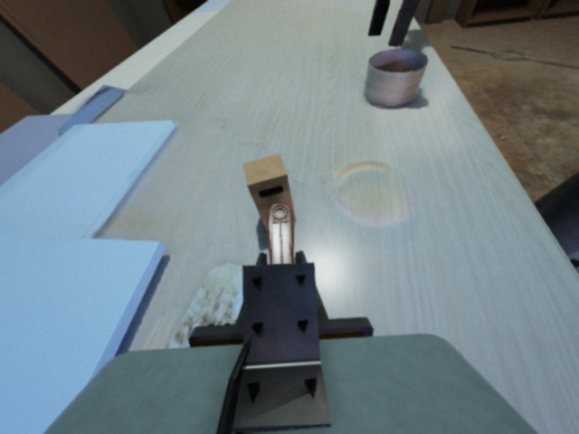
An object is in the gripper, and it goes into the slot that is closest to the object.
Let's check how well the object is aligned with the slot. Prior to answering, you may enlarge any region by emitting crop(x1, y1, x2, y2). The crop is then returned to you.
crop(220, 170, 330, 280)
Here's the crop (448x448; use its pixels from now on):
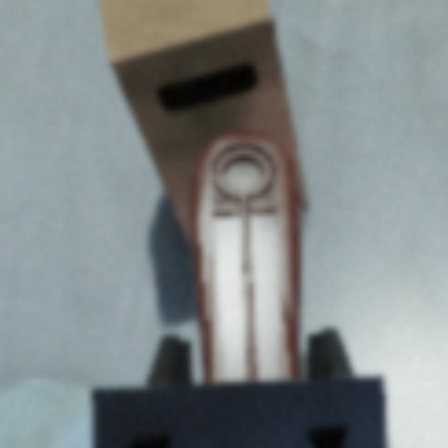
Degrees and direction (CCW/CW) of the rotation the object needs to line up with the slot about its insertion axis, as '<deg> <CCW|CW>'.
7 CCW
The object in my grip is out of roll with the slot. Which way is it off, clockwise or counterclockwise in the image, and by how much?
Clockwise, by 7°.
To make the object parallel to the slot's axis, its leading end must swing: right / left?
left
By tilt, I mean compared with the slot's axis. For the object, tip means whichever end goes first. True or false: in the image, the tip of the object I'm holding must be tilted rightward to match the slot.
False
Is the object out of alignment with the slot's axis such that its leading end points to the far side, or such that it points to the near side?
near side
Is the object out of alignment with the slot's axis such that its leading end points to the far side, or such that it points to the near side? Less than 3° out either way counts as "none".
near side
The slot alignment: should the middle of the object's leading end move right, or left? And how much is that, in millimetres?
5 mm left
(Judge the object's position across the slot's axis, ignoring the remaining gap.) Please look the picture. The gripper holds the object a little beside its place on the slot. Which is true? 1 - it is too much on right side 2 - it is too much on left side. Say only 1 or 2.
1
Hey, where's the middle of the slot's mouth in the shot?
(208, 88)
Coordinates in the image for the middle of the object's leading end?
(242, 137)
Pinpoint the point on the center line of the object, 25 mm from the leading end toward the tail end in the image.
(245, 216)
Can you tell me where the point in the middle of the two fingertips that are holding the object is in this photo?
(252, 391)
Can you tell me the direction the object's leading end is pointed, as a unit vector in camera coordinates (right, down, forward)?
[-0.06, -0.86, 0.50]
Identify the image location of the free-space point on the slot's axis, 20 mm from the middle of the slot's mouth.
(222, 139)
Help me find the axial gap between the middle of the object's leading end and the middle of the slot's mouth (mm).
21
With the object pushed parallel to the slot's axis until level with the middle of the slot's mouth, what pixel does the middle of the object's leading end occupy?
(226, 84)
